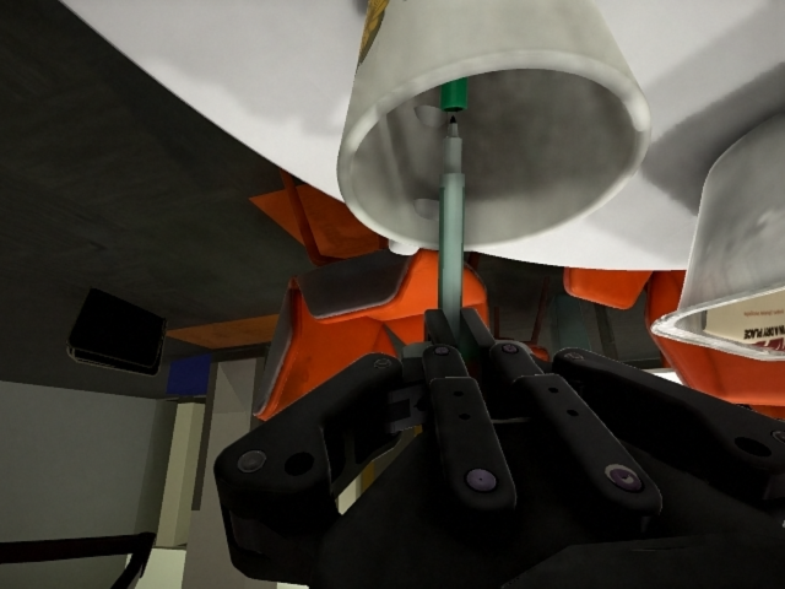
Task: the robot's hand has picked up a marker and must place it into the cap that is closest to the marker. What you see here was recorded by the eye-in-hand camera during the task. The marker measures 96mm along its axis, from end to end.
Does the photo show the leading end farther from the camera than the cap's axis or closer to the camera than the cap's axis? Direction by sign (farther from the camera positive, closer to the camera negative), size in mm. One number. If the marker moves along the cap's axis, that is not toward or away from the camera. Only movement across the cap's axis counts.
-2
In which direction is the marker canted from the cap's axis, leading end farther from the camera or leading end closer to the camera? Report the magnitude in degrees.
0.0 deg
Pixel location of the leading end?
[453, 115]
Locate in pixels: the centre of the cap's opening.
[453, 109]
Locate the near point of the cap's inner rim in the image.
[453, 107]
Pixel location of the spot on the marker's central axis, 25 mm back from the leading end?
[451, 183]
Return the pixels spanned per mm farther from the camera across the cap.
0.6
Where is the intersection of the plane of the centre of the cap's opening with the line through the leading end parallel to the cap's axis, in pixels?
[453, 108]
